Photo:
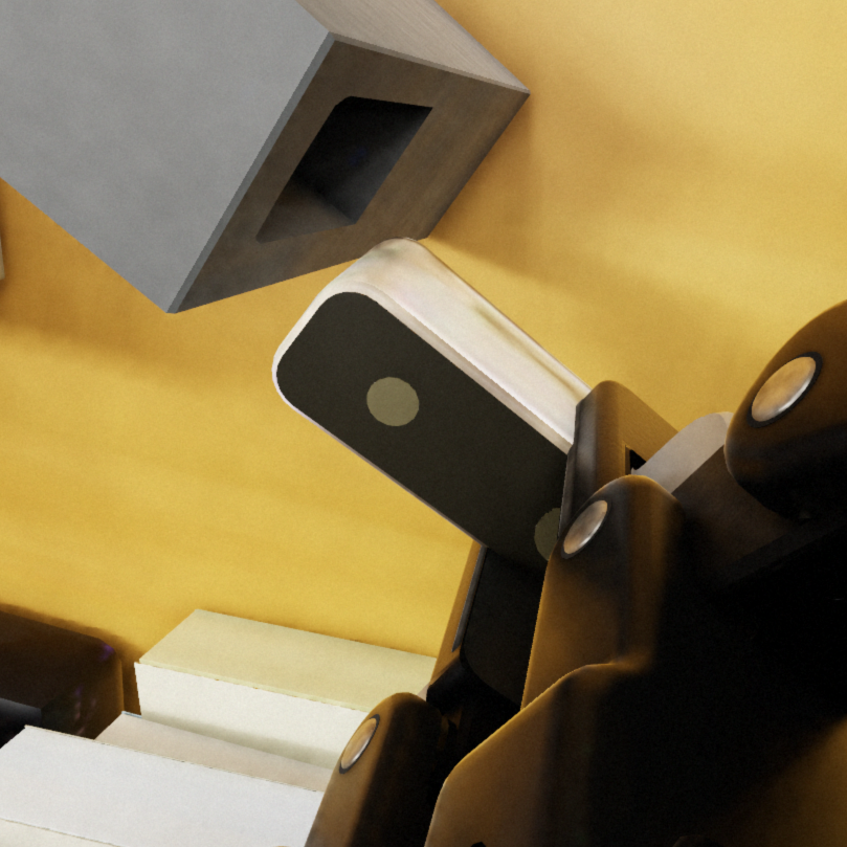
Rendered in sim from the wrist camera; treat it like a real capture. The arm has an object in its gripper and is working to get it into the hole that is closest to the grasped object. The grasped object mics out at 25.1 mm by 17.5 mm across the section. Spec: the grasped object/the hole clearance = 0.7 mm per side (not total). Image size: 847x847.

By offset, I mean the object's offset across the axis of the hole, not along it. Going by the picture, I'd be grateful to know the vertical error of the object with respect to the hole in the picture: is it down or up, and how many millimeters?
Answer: Down, 12.6 mm
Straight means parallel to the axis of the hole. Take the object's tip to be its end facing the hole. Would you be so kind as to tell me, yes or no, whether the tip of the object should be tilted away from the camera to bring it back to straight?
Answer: Yes
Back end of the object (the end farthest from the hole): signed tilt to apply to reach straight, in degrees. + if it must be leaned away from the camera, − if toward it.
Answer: -10°
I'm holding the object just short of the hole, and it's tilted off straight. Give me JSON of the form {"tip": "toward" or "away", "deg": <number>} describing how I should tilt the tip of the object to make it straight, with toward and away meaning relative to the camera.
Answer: {"tip": "away", "deg": 10}
